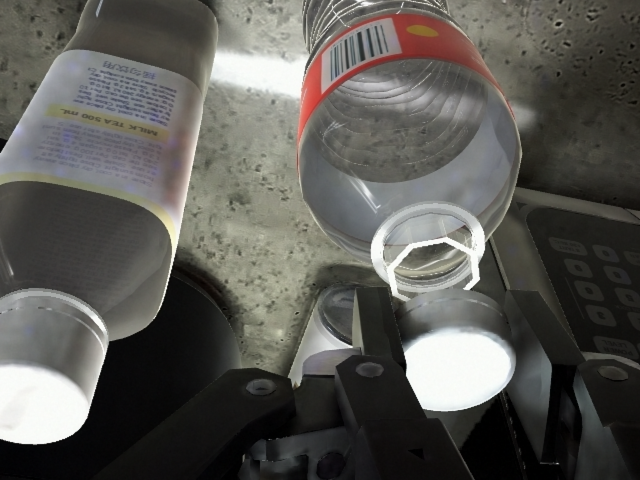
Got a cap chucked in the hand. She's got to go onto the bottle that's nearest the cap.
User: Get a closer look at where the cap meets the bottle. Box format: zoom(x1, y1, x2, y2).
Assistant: zoom(340, 170, 570, 400)
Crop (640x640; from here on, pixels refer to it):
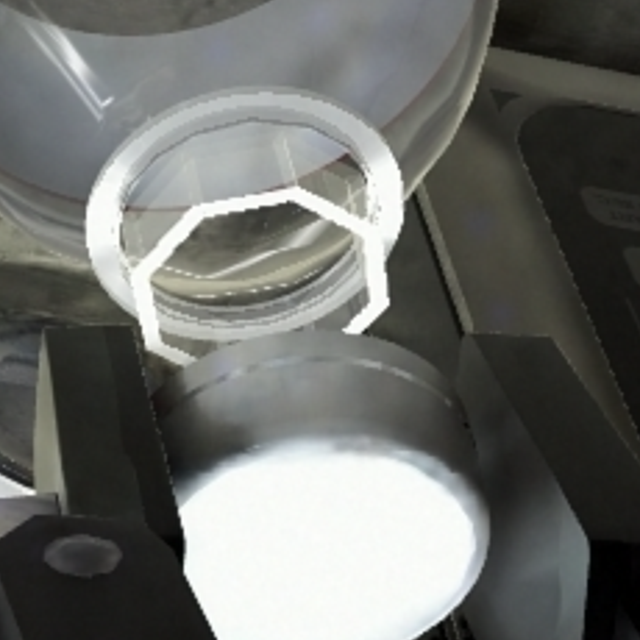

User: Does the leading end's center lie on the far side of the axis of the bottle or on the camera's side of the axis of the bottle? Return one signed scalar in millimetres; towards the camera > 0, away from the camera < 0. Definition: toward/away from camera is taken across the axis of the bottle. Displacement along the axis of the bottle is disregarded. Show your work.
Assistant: Leading end at (292, 456), bottle at (261, 291)
Gap along the axis ≈ 17.8 mm
Pushed straight on, it lands at (258, 310)
Its miss has a component of 18.2 px away from the camera
Scale that way ≈ 8.49 px/mm
Offset = 18.2 / 8.49 = 2.1 mm
=> -2.1

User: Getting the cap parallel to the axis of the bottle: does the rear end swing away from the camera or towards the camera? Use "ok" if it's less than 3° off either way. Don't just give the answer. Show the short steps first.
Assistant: Leading end at (292, 456)
10 mm back along its center line: (311, 549)
If it were straight, that would be at (314, 549)
The difference has a component of 0.9 px towards the camera
At about 8.66 px/mm, that's 0.9 / 8.66 = 0.1 mm
Its rear end leans asin(0.1 / 10) = 1° that way, so its leading end points away from the camera
=> ok

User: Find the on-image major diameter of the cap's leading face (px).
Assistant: 354 px

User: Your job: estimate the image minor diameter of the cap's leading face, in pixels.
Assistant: 242 px

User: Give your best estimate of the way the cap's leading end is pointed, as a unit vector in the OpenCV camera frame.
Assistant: [-0.01, -0.61, 0.79]

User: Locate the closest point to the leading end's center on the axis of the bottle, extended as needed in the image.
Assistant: (296, 436)
